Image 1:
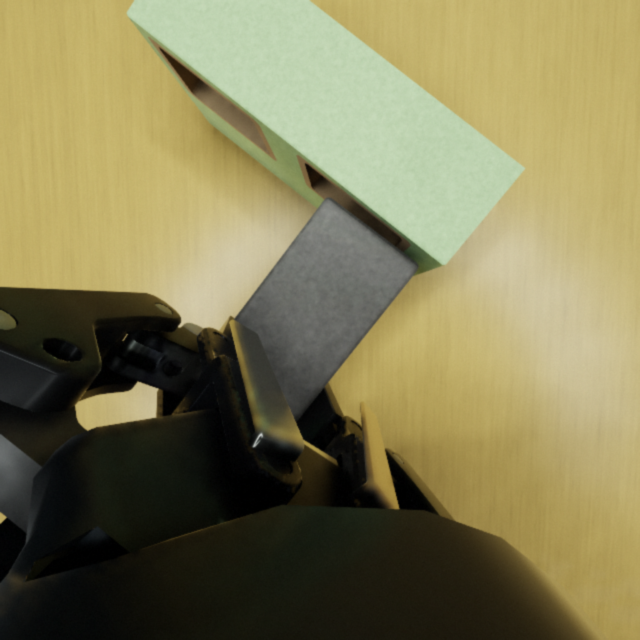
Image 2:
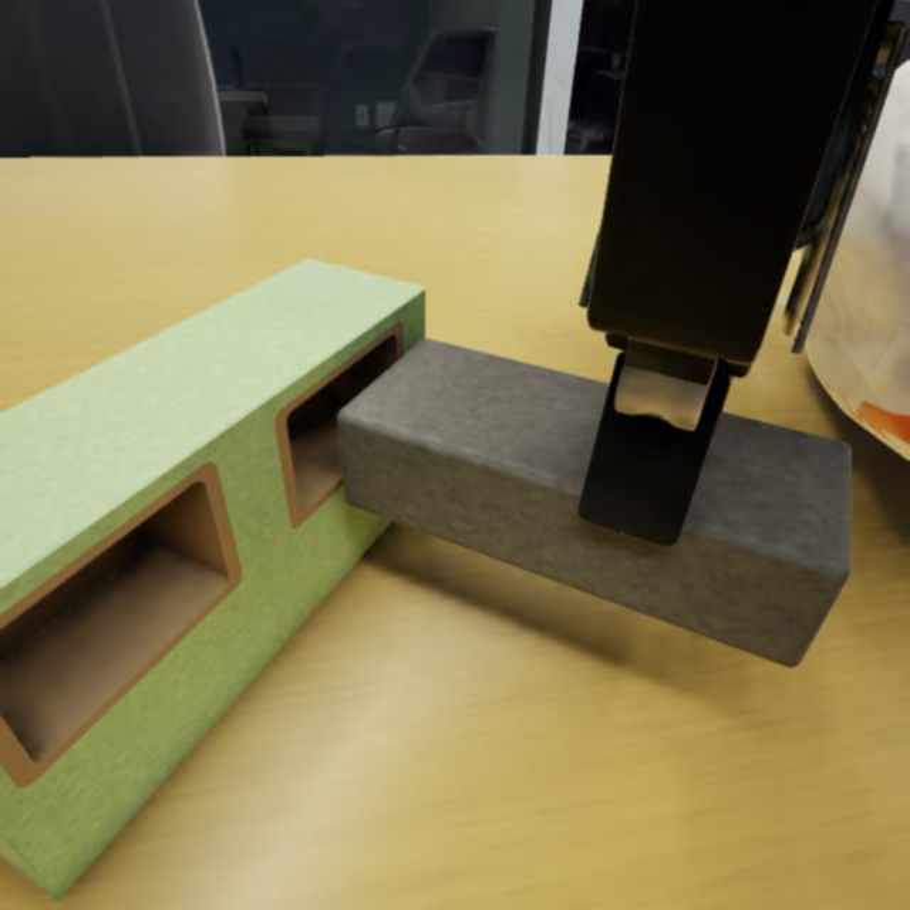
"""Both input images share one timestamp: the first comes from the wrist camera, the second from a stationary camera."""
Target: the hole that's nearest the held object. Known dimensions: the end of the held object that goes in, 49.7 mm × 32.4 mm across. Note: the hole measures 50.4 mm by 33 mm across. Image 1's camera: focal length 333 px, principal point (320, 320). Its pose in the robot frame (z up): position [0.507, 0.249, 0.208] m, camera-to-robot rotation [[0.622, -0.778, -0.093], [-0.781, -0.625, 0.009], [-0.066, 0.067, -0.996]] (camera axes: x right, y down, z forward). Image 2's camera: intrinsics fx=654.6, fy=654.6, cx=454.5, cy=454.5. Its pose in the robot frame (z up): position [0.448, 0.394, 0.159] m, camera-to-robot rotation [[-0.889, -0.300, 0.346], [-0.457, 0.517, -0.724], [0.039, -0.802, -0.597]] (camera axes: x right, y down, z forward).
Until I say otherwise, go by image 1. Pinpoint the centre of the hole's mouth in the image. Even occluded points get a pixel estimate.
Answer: (352, 211)
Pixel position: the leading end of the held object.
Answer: (371, 236)
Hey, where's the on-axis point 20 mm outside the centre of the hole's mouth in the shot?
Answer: (324, 246)
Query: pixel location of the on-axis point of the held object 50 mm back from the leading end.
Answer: (306, 321)
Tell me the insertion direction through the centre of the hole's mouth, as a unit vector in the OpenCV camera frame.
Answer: [0.62, -0.78, -0.09]
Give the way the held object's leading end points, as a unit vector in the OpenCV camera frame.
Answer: [0.61, -0.79, -0.08]
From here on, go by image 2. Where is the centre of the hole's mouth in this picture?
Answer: (350, 420)
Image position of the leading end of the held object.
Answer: (384, 416)
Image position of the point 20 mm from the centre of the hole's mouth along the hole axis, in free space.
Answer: (412, 441)
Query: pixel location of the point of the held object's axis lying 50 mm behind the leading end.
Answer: (542, 464)
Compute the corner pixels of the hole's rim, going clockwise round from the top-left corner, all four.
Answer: (285, 414), (396, 331), (398, 424), (300, 517)
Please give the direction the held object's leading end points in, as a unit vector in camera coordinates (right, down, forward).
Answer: [-0.90, -0.28, 0.34]
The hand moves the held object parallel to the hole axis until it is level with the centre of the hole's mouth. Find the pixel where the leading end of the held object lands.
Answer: (377, 414)
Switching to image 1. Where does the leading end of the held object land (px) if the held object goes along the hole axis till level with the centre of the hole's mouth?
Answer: (374, 232)
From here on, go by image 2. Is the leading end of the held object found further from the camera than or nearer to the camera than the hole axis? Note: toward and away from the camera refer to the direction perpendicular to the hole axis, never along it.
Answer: Further
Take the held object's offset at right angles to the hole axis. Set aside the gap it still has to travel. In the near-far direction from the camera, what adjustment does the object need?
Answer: Move it nearer the camera.
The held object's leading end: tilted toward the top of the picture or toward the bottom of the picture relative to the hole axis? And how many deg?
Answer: Down, 1°
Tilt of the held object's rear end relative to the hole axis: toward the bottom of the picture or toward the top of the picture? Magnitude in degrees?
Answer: Up, 1°
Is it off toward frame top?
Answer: Yes
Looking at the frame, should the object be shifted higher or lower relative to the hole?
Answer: Lower
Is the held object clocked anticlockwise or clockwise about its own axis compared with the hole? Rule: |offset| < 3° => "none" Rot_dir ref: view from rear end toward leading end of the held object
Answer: none
